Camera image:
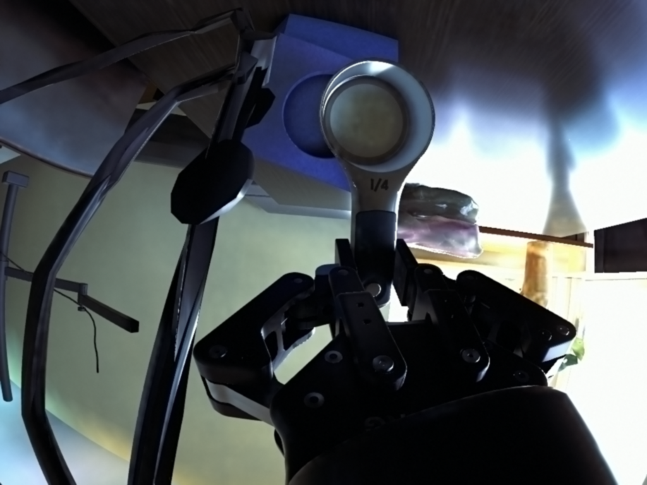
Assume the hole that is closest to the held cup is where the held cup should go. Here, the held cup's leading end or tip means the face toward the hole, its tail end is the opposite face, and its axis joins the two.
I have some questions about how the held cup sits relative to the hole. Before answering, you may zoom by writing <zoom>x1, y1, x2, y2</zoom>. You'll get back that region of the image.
<zoom>240, 0, 530, 290</zoom>
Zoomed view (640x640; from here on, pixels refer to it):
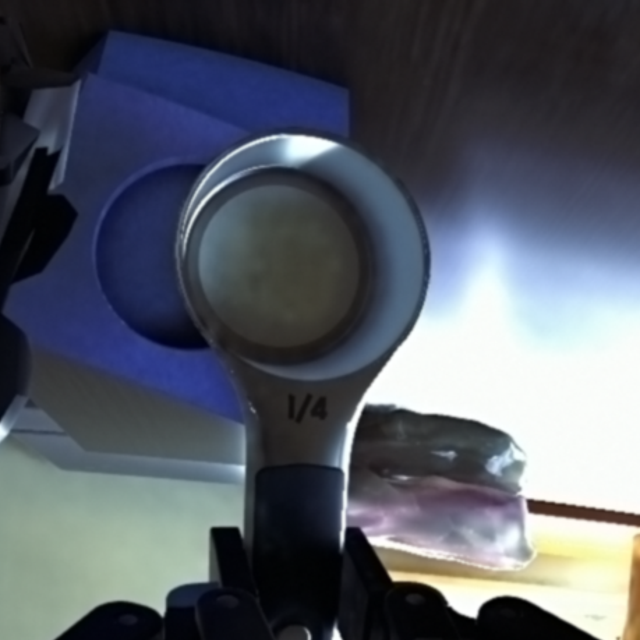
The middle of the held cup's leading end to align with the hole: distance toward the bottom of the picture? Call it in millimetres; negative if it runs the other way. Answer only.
-4.3
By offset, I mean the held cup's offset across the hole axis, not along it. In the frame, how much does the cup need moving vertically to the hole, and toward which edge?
4.3 mm, toward the top edge
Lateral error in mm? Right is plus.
20.4 mm
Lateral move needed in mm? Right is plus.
-20.4 mm
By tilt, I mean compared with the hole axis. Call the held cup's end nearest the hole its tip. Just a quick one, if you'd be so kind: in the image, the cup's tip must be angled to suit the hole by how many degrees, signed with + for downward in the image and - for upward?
-2.1°
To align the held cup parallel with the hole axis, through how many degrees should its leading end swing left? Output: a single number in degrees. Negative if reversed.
-4.0
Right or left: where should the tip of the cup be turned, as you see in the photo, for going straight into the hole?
right
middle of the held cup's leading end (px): (280, 265)
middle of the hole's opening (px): (194, 252)
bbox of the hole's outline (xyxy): [93, 155, 294, 350]
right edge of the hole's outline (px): (294, 255)
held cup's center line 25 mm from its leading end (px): (311, 255)
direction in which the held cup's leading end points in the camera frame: [-0.13, -0.29, 0.95]
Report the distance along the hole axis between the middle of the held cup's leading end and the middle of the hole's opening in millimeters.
Can't tell exactly when looking along the axis: probably 2 to 22 mm. A side view would help.
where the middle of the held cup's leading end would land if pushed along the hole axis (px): (268, 269)
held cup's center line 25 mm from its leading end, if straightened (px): (303, 258)
